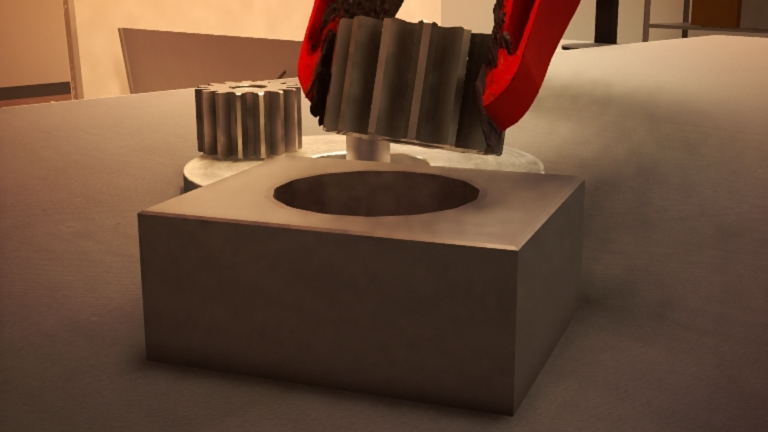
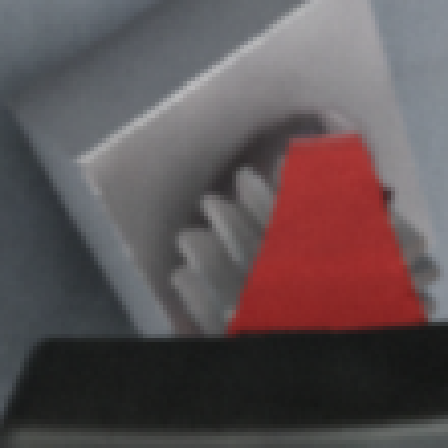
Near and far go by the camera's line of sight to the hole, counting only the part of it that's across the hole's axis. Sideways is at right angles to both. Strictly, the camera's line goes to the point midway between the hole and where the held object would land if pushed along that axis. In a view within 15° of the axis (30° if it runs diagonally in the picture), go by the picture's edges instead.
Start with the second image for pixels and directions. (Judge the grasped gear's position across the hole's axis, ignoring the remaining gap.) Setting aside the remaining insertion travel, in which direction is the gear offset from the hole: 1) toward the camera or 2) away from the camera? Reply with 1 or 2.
1
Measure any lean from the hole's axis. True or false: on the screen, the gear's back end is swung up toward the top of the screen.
False
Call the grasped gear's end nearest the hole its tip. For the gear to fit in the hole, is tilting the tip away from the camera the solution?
No
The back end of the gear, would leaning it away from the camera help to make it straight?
Yes
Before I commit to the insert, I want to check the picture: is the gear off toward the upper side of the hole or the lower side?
It's off toward the lower side in the picture.
